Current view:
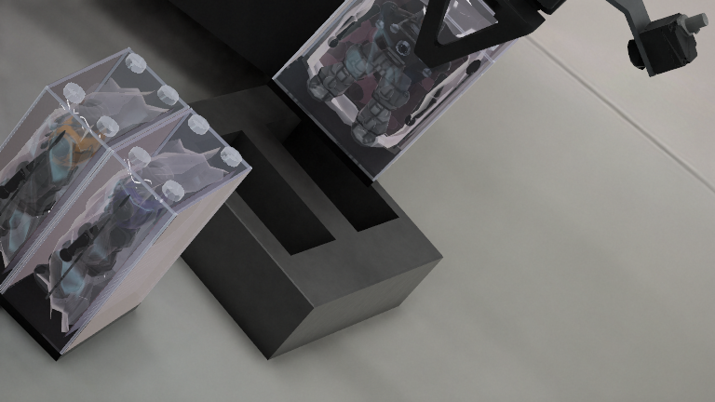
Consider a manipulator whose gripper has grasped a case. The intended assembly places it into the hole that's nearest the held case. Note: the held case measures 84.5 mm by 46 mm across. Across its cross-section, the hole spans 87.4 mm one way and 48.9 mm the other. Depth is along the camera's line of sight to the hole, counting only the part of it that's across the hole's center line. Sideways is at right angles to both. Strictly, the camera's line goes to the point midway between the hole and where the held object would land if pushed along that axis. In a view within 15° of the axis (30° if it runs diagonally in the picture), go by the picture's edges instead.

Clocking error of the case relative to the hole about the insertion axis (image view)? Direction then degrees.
CCW 13 deg
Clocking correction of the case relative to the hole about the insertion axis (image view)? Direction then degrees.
CW 13 deg
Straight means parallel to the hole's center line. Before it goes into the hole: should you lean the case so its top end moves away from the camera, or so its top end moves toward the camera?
away
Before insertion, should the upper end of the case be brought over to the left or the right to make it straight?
left
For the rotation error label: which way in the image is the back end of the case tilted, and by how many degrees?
Right, 4°
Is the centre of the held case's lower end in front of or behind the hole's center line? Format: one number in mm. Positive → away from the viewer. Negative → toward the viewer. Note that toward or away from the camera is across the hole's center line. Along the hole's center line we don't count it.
-10.5
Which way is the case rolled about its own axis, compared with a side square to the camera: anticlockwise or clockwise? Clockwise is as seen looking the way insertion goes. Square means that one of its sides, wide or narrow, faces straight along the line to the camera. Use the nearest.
Clockwise
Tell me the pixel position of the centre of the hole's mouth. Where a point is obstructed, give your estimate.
(332, 171)
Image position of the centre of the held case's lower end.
(331, 122)
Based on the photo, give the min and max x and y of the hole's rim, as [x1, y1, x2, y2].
[264, 112, 399, 232]
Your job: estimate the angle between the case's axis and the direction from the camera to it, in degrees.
60
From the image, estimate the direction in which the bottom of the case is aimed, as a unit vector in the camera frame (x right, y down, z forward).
[-0.61, 0.60, 0.51]
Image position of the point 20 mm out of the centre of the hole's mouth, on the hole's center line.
(351, 148)
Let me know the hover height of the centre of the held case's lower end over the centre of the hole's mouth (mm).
30.3
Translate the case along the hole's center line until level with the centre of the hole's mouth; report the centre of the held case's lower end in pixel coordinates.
(302, 157)
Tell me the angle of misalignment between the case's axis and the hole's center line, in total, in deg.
4
